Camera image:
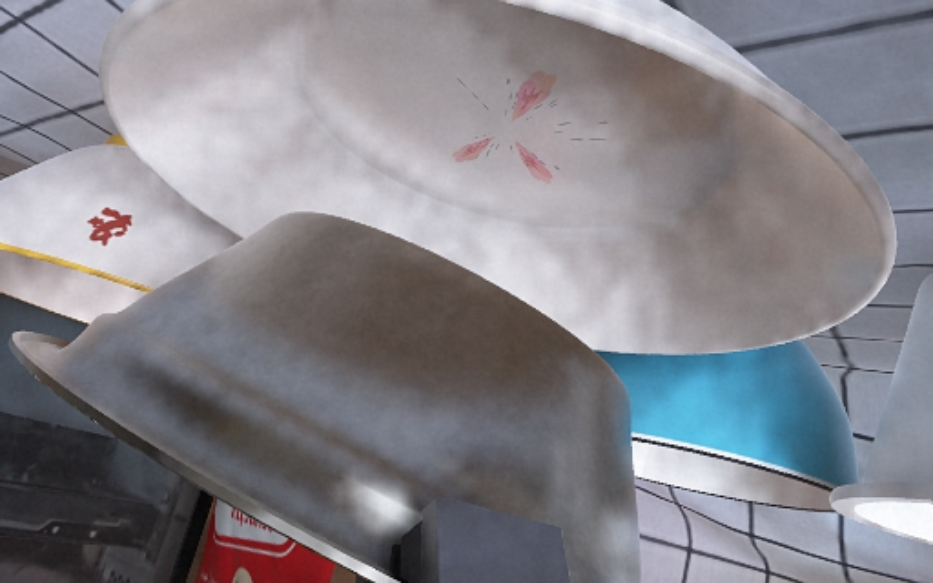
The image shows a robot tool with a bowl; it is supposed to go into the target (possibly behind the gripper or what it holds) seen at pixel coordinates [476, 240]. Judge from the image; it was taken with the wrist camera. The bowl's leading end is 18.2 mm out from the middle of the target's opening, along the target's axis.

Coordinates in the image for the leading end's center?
(453, 313)
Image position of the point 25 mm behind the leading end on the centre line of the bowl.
(409, 396)
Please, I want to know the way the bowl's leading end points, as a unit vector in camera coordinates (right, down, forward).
[0.46, -0.86, 0.23]
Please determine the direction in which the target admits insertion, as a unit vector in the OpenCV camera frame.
[0.25, -0.93, 0.29]
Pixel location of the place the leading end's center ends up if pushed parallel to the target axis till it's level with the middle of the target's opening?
(470, 251)
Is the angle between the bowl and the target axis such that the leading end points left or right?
Right
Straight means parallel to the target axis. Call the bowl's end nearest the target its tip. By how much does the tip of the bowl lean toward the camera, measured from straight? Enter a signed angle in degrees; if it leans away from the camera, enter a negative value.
3°
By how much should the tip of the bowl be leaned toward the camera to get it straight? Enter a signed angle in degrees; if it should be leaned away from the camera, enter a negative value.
-3°
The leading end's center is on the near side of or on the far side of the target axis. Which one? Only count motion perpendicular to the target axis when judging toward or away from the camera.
Far side
